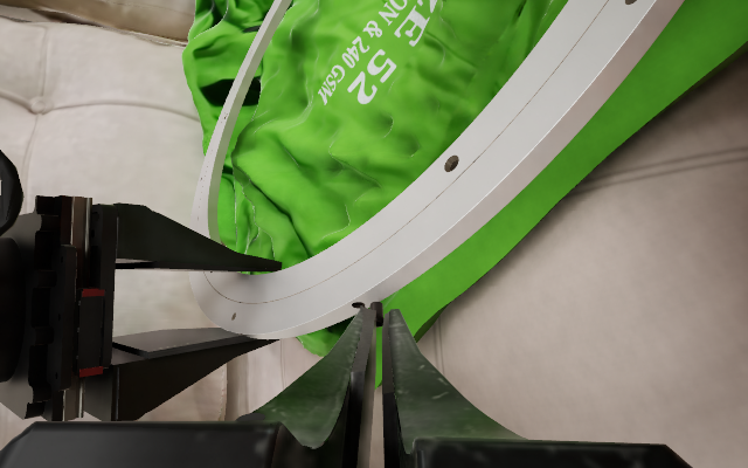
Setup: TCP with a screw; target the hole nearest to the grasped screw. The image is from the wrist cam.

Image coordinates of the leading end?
[376, 305]
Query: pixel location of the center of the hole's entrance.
[358, 305]
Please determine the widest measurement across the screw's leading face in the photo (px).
13 px
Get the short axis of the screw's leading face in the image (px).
7 px
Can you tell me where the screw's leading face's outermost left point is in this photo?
[369, 305]
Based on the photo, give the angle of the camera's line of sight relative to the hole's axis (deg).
62°
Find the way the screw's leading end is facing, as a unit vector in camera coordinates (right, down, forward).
[-0.02, -0.75, 0.67]
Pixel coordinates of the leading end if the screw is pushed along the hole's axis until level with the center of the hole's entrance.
[376, 300]
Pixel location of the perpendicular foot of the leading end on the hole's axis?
[358, 310]
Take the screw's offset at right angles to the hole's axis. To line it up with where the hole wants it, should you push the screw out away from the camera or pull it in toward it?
Push out
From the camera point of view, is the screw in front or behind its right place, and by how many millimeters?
In front, 3.6 mm
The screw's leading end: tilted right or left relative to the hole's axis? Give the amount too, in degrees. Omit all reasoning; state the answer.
left, 1°
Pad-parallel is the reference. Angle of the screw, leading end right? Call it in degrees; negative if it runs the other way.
-3
